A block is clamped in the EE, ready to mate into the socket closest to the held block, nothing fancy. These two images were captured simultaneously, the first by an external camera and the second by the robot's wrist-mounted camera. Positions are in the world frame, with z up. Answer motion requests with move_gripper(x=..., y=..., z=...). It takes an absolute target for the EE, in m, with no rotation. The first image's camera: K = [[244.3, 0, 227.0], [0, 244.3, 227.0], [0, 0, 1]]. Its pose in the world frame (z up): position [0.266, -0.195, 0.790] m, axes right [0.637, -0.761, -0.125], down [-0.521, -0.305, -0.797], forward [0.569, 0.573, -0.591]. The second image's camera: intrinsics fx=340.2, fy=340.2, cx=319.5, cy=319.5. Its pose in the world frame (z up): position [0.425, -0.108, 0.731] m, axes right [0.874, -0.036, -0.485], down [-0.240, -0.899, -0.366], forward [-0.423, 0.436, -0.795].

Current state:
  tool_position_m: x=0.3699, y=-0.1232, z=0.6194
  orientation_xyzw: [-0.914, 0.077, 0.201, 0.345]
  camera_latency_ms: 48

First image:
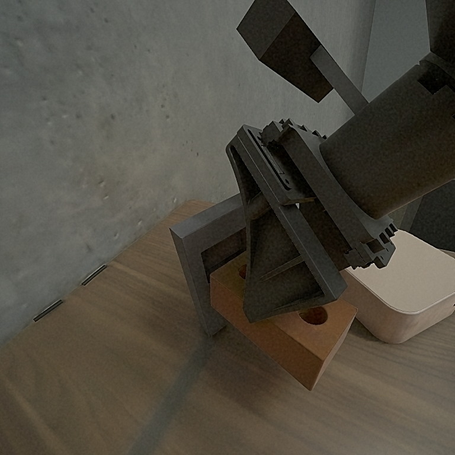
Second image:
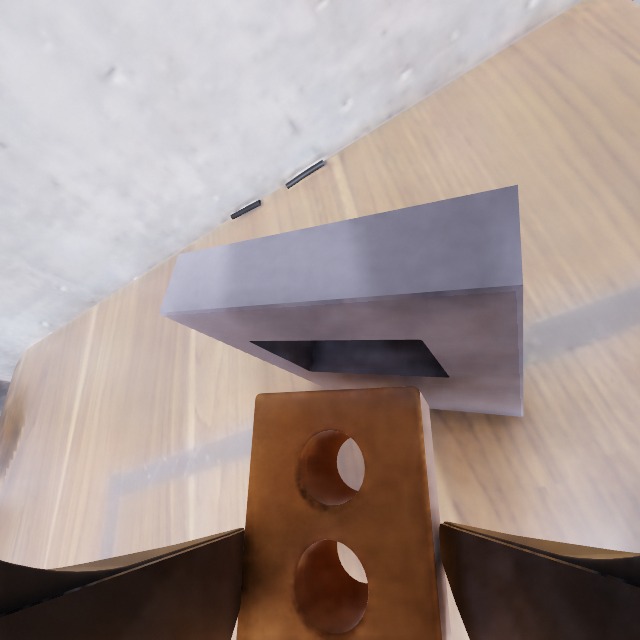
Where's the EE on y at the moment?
-0.1232
